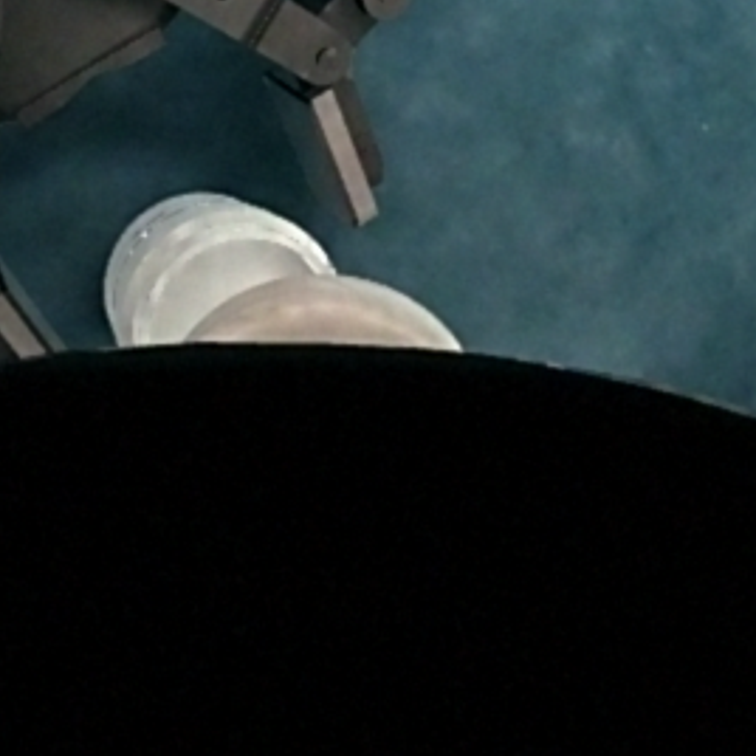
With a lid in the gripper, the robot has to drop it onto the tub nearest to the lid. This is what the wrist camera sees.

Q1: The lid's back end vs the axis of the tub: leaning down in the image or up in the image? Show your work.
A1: Leading end at (319, 432)
10 mm back along its center line: (319, 459)
If it were straight, that would be at (339, 454)
The difference has a component of 3.7 px down in the image
At about 5.8 px/mm, that's 3.7 / 5.8 = 0.6 mm
Its back end leans asin(0.6 / 10) = 3° that way, so its leading end points up in the image
=> Down

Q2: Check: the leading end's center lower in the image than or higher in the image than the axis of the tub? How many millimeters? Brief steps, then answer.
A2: Leading end at (319, 432), tub at (246, 336)
Gap along the axis ≈ 39.7 mm
Pushed straight on, it lands at (257, 364)
Its miss has a component of 29.9 px down in the image
Scale that way ≈ 4.68 px/mm
Offset = 29.9 / 4.68 = 6.4 mm
=> 6.4 mm lower

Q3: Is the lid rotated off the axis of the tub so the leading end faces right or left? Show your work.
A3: Leading end at (319, 432)
10 mm back along its center line: (319, 459)
If it were straight, that would be at (339, 454)
The difference has a component of 19.2 px left
At about 6.02 px/mm, that's 19.2 / 6.02 = 3.2 mm
Its back end leans asin(3.2 / 10) = 19° that way, so its leading end points right
=> Right
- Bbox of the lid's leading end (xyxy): [155, 273, 482, 570]
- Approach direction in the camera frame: [-0.31, -0.25, 0.92]
